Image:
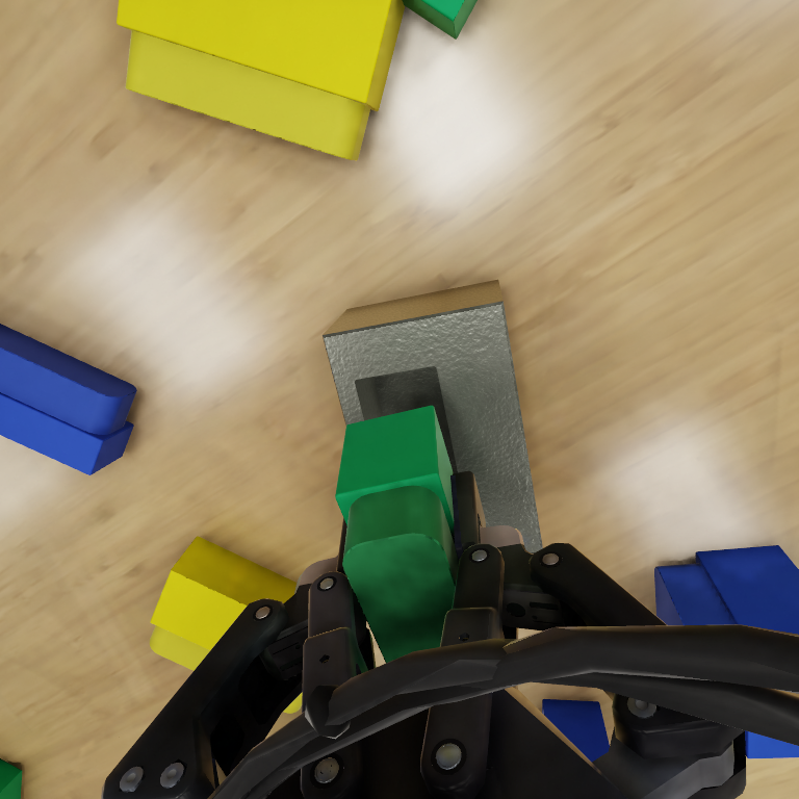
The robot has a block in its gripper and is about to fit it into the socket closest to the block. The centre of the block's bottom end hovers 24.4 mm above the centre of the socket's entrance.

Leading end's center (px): (412, 485)
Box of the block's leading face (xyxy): [345, 404, 472, 554]
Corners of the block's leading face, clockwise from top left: (345, 424), (433, 404), (472, 538), (395, 554)
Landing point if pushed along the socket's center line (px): (418, 456)

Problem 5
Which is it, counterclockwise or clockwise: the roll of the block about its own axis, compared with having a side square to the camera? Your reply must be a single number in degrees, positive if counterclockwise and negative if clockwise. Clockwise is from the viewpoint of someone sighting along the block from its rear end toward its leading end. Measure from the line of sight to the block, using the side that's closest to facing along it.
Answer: +14

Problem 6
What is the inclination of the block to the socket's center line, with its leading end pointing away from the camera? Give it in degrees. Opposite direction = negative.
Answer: -9

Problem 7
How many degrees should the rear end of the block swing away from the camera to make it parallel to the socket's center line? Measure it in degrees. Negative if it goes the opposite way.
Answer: -9

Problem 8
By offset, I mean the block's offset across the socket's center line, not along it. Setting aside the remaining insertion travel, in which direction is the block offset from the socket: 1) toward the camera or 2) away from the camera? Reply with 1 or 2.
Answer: 2

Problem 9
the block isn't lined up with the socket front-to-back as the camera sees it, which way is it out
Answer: back, away from the camera

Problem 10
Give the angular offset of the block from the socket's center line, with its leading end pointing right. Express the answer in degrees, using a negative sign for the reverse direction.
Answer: -8

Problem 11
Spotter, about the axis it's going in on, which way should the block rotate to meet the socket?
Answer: Clockwise

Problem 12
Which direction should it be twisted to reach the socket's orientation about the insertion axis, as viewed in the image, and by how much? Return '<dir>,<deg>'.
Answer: clockwise,3
